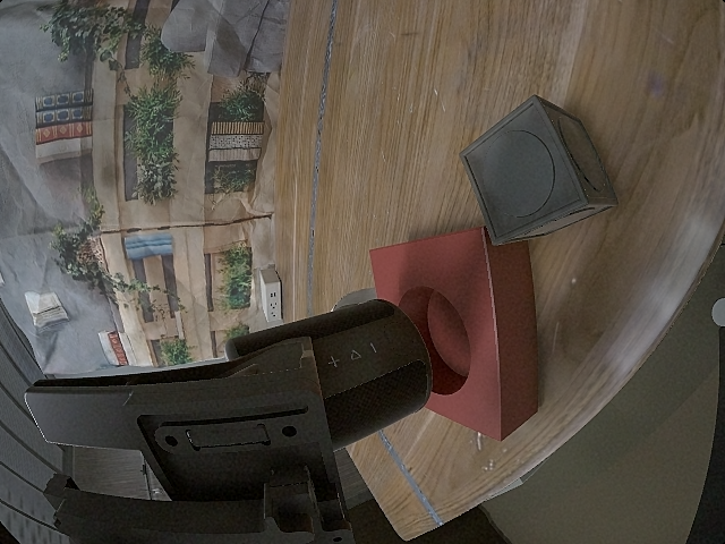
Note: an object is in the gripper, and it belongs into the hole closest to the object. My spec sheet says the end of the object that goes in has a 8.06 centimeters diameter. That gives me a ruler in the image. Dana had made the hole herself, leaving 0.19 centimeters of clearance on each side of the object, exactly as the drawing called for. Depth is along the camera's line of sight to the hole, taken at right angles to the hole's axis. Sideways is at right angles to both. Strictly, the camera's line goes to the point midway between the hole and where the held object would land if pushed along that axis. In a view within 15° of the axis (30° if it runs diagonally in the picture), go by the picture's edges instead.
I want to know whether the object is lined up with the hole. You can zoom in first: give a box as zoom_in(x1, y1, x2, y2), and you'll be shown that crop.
zoom_in(270, 180, 520, 430)
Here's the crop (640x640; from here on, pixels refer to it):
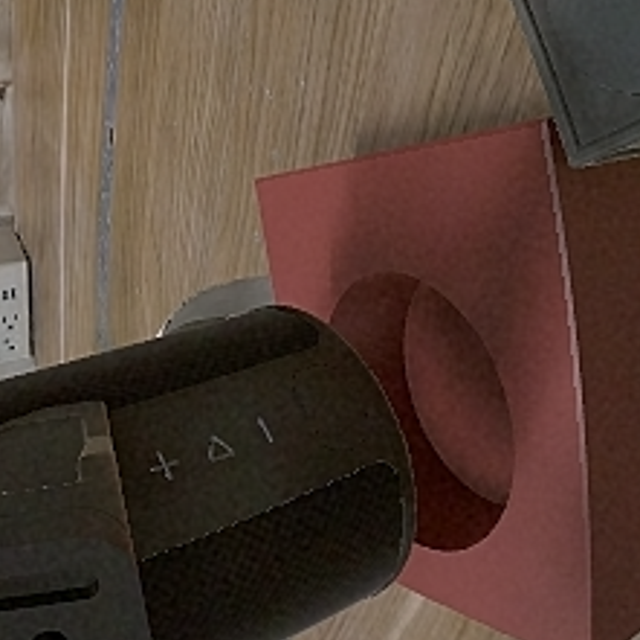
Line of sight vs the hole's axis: 54 deg

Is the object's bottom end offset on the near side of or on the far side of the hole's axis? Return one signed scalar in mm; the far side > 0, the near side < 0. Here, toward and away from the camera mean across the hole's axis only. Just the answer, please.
-4.1

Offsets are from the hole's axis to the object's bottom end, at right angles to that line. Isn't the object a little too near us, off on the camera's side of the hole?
Yes
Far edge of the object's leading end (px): (256,472)
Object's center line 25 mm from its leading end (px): (236,483)
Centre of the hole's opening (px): (407,415)
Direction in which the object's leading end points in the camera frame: [0.85, -0.19, 0.50]
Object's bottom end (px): (318,451)

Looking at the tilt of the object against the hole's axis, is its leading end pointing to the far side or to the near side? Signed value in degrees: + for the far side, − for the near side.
2
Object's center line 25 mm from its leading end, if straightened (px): (234,480)
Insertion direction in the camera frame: [0.87, -0.17, 0.46]
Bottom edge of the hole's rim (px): (456,551)
